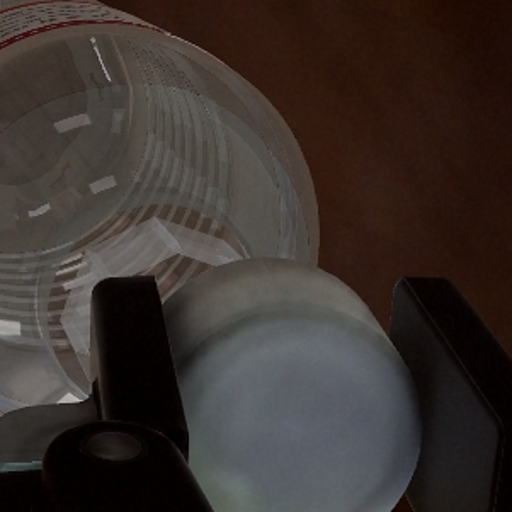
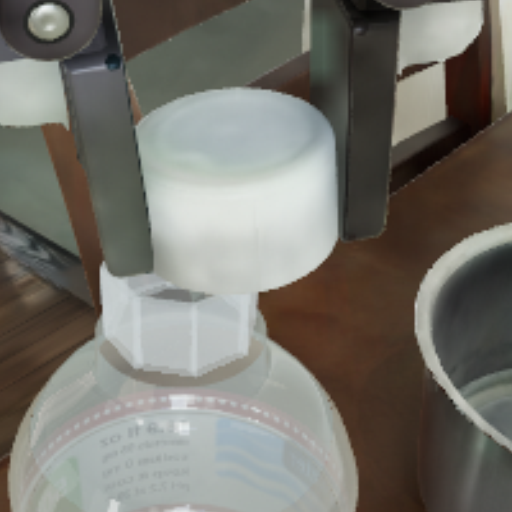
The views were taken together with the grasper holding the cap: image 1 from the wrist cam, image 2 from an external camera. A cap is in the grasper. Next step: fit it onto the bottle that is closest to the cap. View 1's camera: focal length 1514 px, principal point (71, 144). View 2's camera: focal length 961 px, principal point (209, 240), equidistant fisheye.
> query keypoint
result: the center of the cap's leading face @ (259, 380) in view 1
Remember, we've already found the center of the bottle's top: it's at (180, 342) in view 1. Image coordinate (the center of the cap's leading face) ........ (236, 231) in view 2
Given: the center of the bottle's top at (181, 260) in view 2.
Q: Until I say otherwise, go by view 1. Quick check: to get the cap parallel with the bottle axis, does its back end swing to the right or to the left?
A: right

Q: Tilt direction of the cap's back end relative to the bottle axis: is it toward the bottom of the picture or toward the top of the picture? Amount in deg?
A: 2° down

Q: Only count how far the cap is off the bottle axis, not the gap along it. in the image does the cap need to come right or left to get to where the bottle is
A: left

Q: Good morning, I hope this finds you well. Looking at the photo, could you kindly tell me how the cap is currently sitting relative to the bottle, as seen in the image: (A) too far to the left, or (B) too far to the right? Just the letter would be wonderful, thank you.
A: B

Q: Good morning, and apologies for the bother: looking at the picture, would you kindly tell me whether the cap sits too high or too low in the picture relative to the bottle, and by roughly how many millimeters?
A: Too low, by 2.9 mm
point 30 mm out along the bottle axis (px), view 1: (249, 434)
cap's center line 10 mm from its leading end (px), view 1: (275, 414)
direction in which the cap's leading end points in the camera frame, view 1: [-0.05, -0.22, 0.97]
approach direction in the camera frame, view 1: [-0.16, -0.18, 0.97]
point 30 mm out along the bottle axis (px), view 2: (180, 79)
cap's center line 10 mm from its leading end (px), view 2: (232, 174)
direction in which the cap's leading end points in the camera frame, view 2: [0.08, 0.80, 0.59]
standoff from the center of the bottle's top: 6.4 mm
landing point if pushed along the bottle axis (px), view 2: (235, 267)
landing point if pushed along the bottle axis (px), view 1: (244, 363)
